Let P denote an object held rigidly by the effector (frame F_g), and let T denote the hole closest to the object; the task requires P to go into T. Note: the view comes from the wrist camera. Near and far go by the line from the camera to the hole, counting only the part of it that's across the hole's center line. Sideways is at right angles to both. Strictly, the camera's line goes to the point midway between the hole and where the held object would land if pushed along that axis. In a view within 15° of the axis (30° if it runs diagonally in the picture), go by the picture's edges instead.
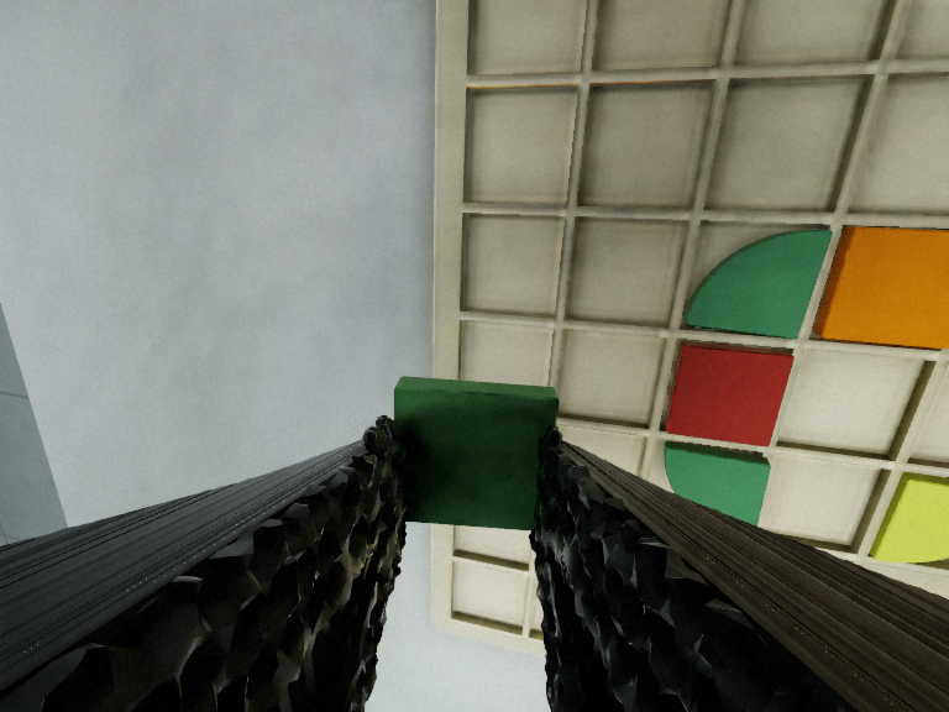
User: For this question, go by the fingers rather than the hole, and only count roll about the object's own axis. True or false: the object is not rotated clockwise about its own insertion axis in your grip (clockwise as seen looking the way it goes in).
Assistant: False
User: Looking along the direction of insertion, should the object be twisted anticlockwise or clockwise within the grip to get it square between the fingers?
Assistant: anticlockwise
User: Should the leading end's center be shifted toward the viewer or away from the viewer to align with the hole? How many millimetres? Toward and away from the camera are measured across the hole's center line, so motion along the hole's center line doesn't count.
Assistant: away, 6 mm
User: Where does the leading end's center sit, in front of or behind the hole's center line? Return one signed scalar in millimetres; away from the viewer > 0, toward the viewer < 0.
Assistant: -6
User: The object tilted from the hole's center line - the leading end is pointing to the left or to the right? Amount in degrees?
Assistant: left, 11°
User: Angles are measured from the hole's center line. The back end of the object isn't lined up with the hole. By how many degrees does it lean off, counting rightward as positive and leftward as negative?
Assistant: +11°
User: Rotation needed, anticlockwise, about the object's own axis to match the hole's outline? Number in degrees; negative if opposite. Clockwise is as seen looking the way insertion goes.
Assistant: +2
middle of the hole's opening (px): [502, 368]
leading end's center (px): [472, 448]
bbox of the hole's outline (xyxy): [456, 318, 554, 416]
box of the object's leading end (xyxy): [398, 375, 555, 514]
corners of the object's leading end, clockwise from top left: [399, 375], [555, 386], [538, 514], [398, 504]
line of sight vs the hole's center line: 22°
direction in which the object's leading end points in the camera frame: [0.03, -0.34, 0.94]
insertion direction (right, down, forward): [0.24, -0.31, 0.92]
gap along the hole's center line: 55 mm
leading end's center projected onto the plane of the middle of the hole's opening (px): [518, 353]
